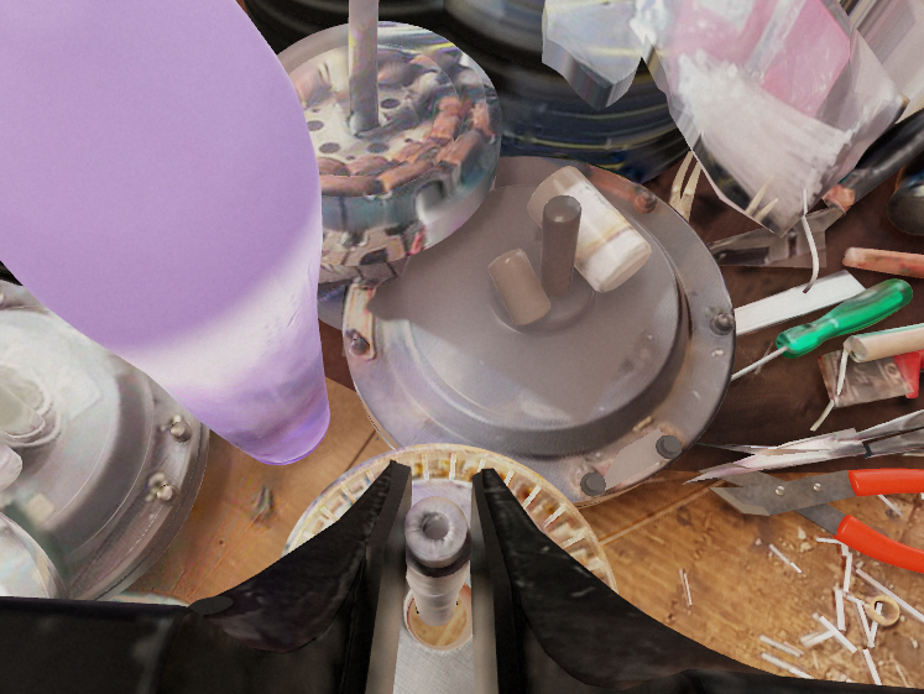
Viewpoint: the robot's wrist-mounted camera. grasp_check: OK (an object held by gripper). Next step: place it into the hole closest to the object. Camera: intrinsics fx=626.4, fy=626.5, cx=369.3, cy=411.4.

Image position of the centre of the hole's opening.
(441, 611)

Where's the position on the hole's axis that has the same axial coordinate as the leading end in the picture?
(441, 611)

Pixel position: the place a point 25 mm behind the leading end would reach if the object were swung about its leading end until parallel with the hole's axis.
(436, 603)

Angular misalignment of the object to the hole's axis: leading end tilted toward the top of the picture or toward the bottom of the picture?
down

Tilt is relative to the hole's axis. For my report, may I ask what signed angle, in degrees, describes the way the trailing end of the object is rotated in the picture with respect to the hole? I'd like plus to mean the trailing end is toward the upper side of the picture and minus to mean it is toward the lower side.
+5°

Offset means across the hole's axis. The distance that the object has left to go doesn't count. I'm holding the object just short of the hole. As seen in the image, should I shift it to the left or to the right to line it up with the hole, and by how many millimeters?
To the right, 1.9 mm

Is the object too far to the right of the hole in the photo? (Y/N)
N

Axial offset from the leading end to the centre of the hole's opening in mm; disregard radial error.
Hard to tell from nearly end-on: roughly 0 to 9 mm. A side view would settle it.

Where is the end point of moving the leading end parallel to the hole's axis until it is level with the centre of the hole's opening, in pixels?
(435, 606)

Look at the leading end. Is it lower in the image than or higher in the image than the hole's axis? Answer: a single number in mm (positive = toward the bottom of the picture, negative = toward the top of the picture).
-1.7

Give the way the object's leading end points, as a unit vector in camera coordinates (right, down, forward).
[0.10, 0.41, 0.91]
